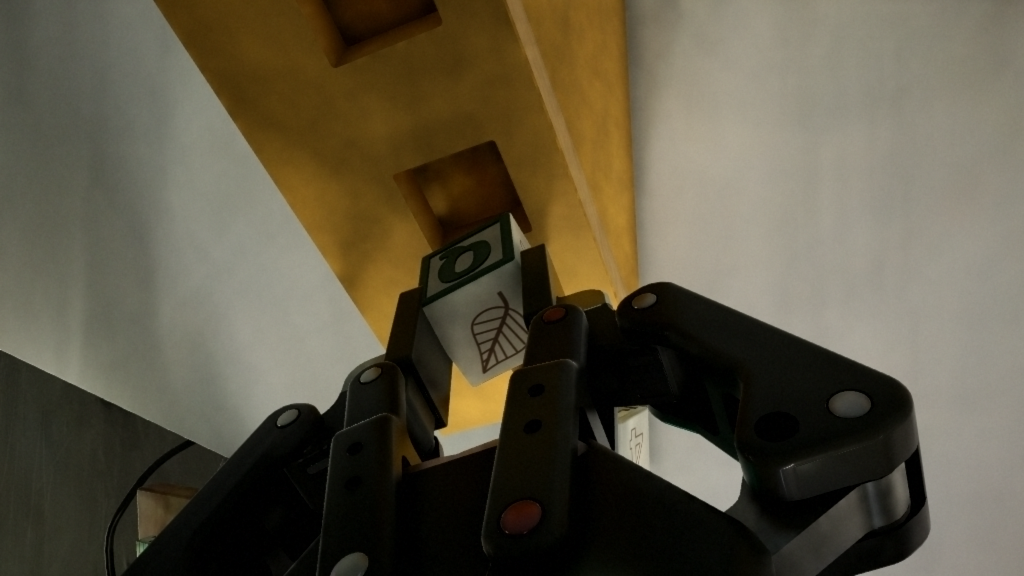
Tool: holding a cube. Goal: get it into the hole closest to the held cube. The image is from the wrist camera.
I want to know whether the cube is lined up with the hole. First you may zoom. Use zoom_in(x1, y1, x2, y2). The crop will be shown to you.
zoom_in(380, 70, 760, 450)
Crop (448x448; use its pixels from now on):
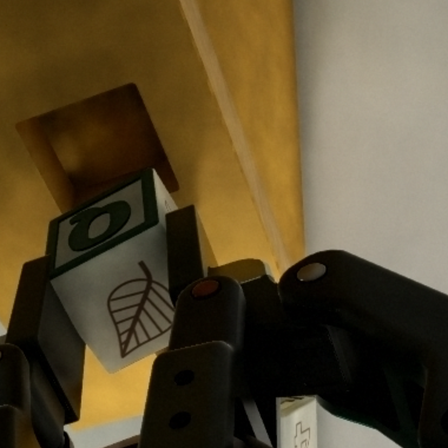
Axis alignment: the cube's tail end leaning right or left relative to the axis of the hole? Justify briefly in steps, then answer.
Leading end at x=129, y=238
30 mm back along its center line: x=132, y=303
If it were straight, that would be at x=122, y=316
The difference has a component of 8.4 px right
At about 4.44 px/mm, that's 8.4 / 4.44 = 1.9 mm
Its tail end leans asin(1.9 / 30) = 4° that way, so its leading end points left
Answer: right
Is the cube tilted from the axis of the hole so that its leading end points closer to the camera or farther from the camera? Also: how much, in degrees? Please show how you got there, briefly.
If it were straight, the cube would be seen about 36° from end-on
It's seen about 29° from end-on
Its tail end leans 36 - 29 = 7° closer to the camera, so its leading end points farther from the camera
Answer: 7 degrees farther
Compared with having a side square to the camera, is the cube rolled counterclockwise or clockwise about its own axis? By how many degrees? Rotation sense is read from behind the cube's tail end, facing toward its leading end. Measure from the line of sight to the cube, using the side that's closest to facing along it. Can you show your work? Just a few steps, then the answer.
Across its leading end, its midline runs from x=78, y=265 to x=181, y=211
Square to the camera, that would run from x=70, y=241 to x=188, y=235
So it's rolled about 28° counterclockwise
Answer: 28 degrees counterclockwise
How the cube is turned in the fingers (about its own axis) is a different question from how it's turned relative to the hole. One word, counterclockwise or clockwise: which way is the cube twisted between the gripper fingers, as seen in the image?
counterclockwise
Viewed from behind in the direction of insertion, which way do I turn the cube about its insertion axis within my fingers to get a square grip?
Clockwise
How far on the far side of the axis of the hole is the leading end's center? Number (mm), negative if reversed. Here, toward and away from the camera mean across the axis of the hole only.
+13.4
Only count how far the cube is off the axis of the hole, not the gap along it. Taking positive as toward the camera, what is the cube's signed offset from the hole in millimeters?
-13.4 mm
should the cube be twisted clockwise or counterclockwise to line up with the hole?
clockwise
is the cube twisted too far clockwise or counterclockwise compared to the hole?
counterclockwise
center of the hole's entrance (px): x=99, y=157
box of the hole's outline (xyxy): [12, 81, 181, 225]
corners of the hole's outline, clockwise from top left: x=12, y=124, x=134, y=81, x=181, y=189, x=68, y=225
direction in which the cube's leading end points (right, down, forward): [-0.05, -0.50, 0.86]
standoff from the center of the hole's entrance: 15.5 mm
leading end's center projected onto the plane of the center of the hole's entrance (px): x=132, y=205
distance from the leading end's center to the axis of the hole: 16.8 mm
